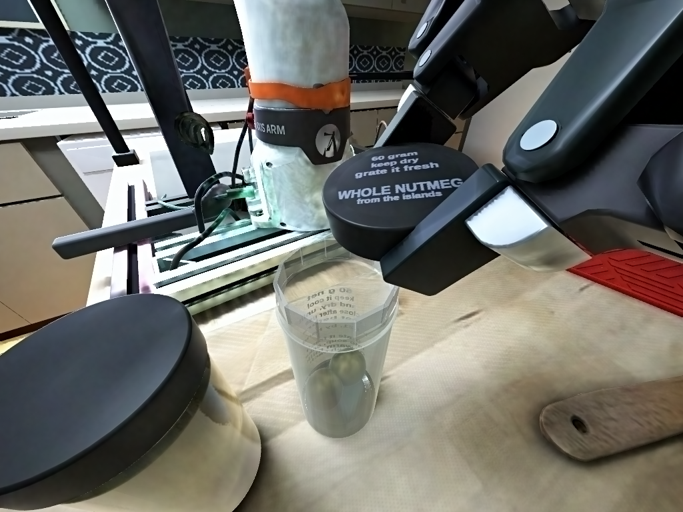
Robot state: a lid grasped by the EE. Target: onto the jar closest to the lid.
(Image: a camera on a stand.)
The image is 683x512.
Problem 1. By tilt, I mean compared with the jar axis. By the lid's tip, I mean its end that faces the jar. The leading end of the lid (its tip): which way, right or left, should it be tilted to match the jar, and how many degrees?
Left, 9°

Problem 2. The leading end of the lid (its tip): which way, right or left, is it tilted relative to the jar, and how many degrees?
Right, 9°

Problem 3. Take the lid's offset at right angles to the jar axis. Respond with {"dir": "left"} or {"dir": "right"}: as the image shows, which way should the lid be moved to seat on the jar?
{"dir": "left"}

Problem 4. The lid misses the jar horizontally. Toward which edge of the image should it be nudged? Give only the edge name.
left

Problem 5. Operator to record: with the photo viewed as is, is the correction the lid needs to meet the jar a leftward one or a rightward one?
Leftward

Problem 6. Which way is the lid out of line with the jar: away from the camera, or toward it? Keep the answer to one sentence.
It is out of line away from the camera.

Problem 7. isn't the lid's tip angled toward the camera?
no

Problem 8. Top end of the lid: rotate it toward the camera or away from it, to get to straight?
Away
